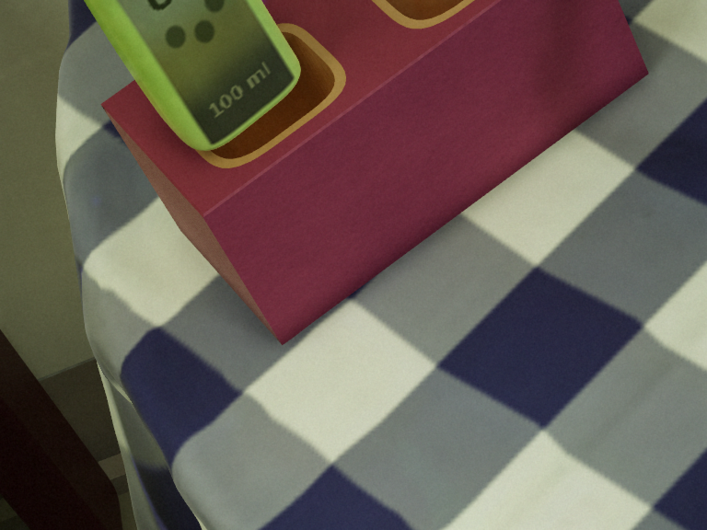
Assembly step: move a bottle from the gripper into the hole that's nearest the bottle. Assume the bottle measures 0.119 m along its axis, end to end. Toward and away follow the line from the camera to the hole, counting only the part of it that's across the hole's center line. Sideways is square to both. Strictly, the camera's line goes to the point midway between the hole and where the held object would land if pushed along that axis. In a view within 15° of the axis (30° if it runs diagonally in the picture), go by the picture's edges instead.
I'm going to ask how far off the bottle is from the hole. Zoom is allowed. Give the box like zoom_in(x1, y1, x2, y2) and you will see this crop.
zoom_in(50, 0, 360, 310)
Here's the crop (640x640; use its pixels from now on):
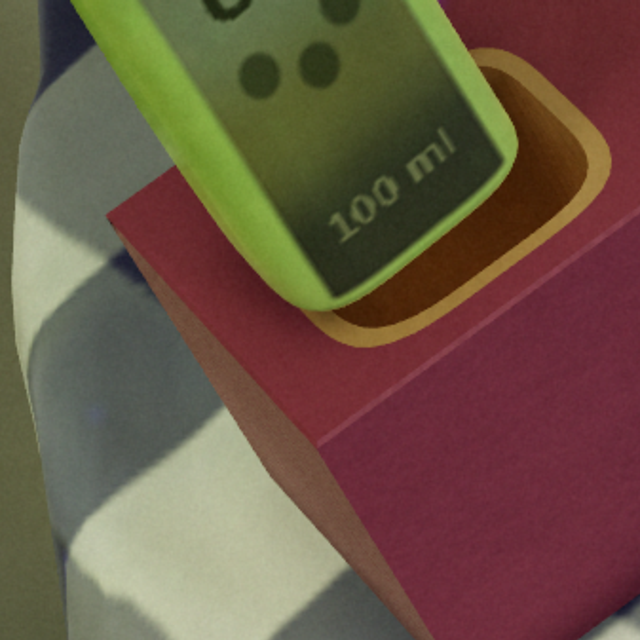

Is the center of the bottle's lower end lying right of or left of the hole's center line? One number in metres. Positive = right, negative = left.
-0.0059

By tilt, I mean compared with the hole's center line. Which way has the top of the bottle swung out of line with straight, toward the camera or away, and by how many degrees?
Toward the camera, 2°

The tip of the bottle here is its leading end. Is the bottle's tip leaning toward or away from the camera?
It's leaning away from the camera.

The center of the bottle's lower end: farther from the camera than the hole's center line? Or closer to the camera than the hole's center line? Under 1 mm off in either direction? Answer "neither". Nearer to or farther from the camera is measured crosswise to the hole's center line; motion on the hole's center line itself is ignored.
Farther

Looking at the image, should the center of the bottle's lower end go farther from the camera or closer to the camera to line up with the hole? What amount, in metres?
0.0047 m closer

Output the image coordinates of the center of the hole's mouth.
(426,194)

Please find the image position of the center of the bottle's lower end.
(369,182)

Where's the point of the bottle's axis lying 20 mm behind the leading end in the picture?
(306,89)

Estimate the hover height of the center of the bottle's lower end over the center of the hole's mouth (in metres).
0.0031

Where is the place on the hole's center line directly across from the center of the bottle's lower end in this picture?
(417,179)

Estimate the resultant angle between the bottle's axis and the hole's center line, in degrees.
4
